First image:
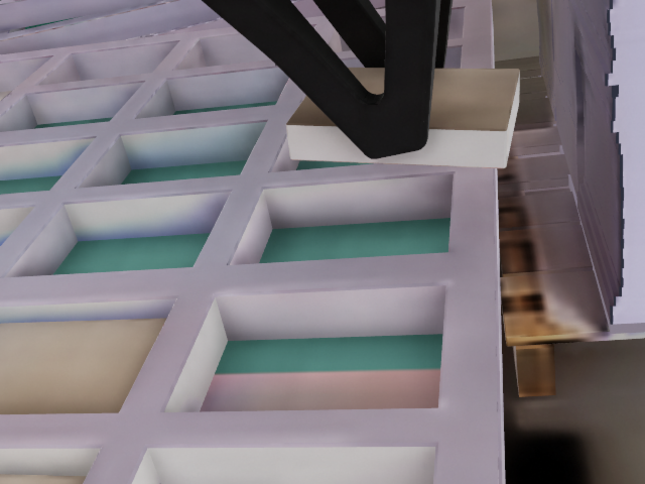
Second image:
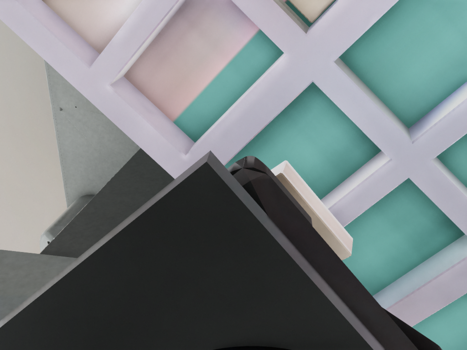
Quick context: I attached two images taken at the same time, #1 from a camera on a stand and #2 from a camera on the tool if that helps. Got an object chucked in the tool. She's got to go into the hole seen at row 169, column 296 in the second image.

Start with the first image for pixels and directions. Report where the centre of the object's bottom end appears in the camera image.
(408, 131)
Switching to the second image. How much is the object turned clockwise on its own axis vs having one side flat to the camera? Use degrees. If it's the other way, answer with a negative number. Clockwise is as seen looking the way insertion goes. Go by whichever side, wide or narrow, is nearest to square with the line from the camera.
33
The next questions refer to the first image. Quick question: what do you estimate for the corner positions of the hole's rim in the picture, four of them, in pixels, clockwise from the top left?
(262, 187), (454, 173), (449, 252), (227, 264)
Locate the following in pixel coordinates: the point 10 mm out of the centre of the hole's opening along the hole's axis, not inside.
(340, 184)
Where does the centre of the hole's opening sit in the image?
(346, 217)
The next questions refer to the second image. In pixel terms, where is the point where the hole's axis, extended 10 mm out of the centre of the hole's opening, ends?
(293, 180)
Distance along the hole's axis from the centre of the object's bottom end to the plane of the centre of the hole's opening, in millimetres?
21.2 mm
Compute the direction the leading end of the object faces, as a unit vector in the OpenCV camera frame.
[0.25, -0.46, 0.86]
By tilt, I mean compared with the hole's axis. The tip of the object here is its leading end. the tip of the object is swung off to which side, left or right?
right
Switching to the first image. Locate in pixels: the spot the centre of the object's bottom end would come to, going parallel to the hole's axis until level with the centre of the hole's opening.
(417, 203)
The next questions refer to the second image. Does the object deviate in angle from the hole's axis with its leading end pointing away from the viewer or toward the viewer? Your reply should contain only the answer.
Toward
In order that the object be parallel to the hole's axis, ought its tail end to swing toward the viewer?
Yes
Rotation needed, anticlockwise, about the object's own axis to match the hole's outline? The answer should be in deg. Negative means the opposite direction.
6
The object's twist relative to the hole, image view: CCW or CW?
CW
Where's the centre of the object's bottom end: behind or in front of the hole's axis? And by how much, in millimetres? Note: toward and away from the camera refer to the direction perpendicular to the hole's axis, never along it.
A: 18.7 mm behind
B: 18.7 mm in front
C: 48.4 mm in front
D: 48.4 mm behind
A
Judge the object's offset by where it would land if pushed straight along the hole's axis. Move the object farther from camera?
No
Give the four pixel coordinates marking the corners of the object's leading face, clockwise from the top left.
(180, 230), (286, 159), (354, 239), (243, 298)
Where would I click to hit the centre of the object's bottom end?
(263, 234)
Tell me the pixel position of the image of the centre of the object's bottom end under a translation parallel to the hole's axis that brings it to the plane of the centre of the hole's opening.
(271, 207)
